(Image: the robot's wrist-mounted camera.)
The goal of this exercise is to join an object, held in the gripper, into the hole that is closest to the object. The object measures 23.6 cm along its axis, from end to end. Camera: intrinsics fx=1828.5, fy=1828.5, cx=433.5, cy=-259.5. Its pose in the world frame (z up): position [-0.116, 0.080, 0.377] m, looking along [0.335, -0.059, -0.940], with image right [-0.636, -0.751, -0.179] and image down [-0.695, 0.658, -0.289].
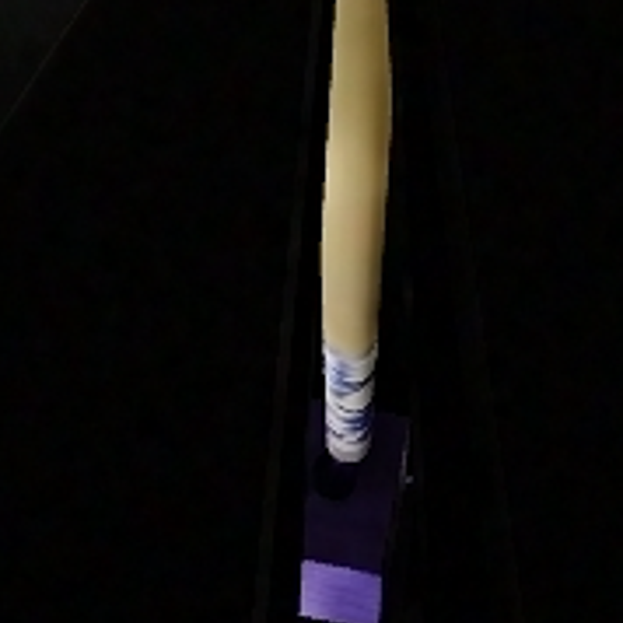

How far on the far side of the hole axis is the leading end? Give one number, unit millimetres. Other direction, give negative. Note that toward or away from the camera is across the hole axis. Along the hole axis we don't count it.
+5
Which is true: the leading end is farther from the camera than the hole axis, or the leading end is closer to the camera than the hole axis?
farther
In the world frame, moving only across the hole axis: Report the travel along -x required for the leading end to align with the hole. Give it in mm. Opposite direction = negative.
+2
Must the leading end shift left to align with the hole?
yes
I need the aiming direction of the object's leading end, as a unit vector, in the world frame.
[-0.05, 0.33, -0.94]
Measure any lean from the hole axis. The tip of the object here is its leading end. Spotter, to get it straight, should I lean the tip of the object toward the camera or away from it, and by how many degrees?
Toward the camera, 5°
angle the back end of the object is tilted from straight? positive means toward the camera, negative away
+5°
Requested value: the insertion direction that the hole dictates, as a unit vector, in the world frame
[-0.12, 0.37, -0.92]
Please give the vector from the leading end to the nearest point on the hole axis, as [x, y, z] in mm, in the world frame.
[-2.3, 4.5, 2.1]
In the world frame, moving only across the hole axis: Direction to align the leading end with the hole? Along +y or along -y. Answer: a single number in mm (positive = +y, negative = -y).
+4
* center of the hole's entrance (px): (334, 475)
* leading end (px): (349, 440)
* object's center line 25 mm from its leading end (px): (349, 408)
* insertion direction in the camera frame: [-0.03, 0.60, 0.80]
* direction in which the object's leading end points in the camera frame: [-0.04, 0.53, 0.85]
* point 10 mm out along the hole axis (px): (334, 458)
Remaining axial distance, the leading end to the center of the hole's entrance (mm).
Can't tell exactly when looking along the axis: about 0 to 7 mm. A side view would settle it.
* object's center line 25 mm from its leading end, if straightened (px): (348, 393)
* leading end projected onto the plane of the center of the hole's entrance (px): (349, 444)
